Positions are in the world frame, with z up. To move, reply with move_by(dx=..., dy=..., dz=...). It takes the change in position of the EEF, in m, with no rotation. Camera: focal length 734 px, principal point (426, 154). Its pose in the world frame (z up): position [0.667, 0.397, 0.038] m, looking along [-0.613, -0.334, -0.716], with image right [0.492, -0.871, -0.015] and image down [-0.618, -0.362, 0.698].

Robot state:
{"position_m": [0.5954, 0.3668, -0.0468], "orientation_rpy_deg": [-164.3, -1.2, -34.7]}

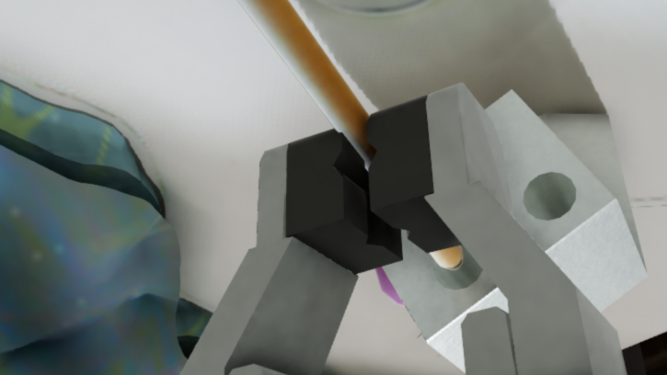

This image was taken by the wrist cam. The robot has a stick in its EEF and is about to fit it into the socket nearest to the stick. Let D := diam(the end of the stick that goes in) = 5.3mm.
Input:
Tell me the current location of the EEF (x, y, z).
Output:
[0.5954, 0.3668, -0.0468]
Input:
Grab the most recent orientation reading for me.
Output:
[-164.3, -1.2, -34.7]
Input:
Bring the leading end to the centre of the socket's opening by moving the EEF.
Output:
move_by(dx=-0.0010, dy=-0.0014, dz=-0.0009)
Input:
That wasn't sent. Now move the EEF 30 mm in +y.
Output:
move_by(dx=0.0000, dy=0.0300, dz=0.0000)
